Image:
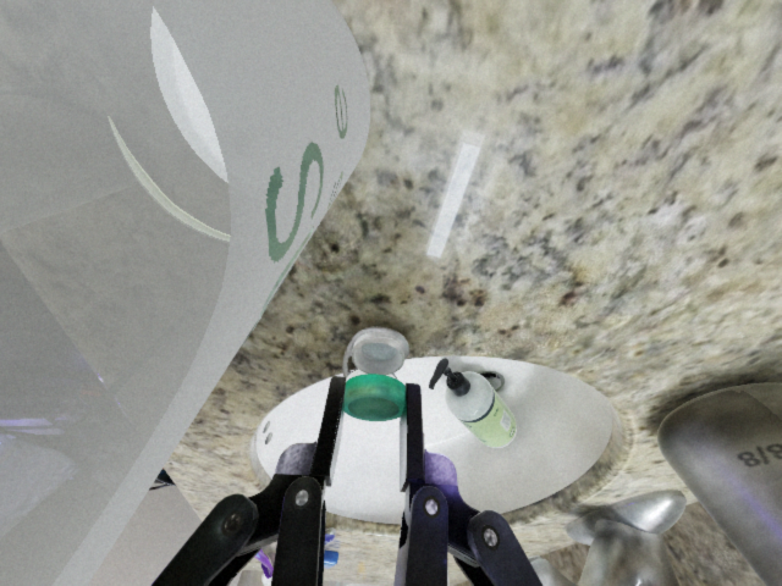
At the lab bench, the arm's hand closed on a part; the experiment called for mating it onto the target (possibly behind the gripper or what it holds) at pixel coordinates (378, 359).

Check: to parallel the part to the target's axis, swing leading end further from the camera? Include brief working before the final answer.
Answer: Leading end at [375, 390]
10 mm back along its center line: [373, 411]
If it were straight, that would be at [373, 409]
The difference has a component of 1.4 px further from the camera
At about 1.19 px/mm, that's 1.4 / 1.19 = 1.2 mm
Its tail end leans asin(1.2 / 10) = 7° that way, so its leading end points nearer to the camera
So: Yes

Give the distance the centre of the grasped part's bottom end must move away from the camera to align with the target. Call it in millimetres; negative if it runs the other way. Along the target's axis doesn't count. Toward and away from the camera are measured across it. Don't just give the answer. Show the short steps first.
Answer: Leading end at [375, 390], target at [378, 359]
Gap along the axis ≈ 12.4 mm
Pushed straight on, it lands at [377, 369]
Its miss has a component of 9.2 px further from the camera
Scale that way ≈ 1.25 px/mm
Offset = 9.2 / 1.25 = 7.4 mm
So: -7.4
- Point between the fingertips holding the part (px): [375, 390]
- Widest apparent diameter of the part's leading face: 64 px
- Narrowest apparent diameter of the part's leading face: 30 px
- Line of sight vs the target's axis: 51 degrees
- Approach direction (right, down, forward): [0.03, -0.59, 0.81]
